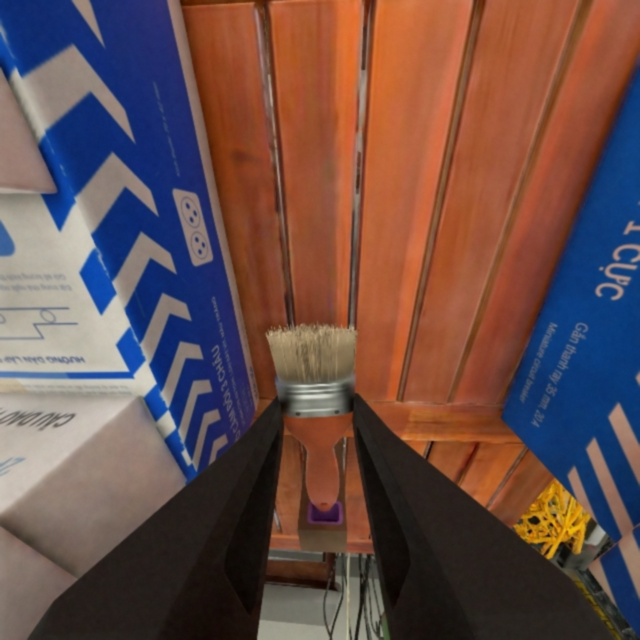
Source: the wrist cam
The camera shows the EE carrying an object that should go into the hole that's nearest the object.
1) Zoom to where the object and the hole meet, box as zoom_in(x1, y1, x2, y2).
zoom_in(270, 450, 370, 550)
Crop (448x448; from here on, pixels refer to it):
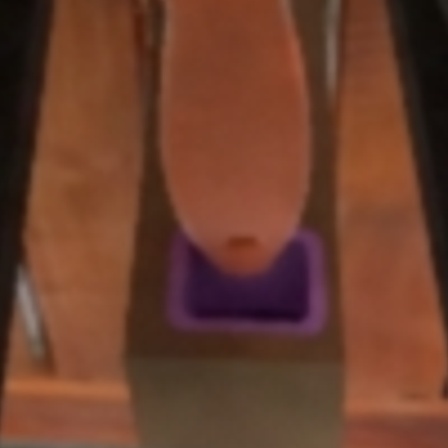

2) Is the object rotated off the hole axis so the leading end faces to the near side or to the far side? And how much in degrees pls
4° to the far side

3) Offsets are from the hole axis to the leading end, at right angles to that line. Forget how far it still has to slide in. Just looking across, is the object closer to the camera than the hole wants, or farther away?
farther away

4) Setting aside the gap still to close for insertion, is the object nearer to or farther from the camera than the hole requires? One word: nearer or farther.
farther

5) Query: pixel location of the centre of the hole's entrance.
(246, 277)

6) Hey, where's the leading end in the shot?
(244, 250)

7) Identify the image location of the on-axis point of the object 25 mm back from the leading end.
(239, 183)

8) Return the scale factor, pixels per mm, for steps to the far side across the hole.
7.5

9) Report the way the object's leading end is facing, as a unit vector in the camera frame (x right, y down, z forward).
[0.04, 0.87, 0.49]

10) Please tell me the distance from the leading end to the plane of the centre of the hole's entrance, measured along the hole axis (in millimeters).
2

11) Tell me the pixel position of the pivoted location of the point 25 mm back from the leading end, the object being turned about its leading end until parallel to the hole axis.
(239, 171)

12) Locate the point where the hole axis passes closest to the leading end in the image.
(246, 273)

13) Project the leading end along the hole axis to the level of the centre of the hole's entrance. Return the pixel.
(244, 254)
